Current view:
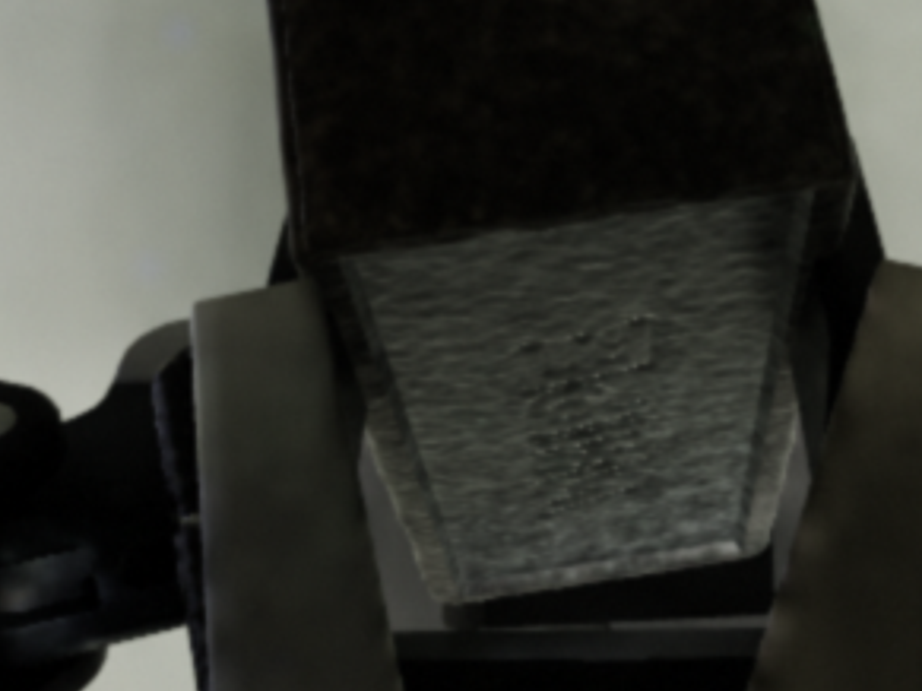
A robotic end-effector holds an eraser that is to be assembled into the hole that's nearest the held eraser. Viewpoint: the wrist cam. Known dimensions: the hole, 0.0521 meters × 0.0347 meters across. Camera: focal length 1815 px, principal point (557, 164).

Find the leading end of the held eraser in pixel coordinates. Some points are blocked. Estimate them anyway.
(585, 478)

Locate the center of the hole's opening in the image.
(604, 511)

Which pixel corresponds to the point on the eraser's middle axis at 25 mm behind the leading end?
(580, 423)

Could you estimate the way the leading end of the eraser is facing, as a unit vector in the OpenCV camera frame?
[0.04, 0.45, 0.89]

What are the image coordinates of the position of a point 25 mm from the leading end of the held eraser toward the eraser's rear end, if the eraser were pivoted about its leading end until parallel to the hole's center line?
(551, 426)

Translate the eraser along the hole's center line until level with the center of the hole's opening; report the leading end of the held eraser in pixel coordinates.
(607, 511)

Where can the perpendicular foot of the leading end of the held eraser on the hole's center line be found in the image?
(582, 478)

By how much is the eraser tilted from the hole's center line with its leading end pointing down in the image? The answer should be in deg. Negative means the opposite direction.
+1

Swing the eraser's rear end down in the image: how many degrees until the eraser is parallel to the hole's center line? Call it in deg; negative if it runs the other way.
+1

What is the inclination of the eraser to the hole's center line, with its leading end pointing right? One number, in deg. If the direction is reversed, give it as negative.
-9

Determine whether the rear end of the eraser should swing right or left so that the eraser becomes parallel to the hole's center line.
Left

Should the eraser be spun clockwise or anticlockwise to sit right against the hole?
clockwise

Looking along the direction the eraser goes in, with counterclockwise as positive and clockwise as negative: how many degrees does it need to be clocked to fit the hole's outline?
-8°

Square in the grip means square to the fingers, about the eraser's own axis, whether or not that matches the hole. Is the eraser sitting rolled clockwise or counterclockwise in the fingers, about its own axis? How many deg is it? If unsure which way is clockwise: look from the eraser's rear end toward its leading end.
8° counterclockwise

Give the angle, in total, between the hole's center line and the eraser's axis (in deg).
9
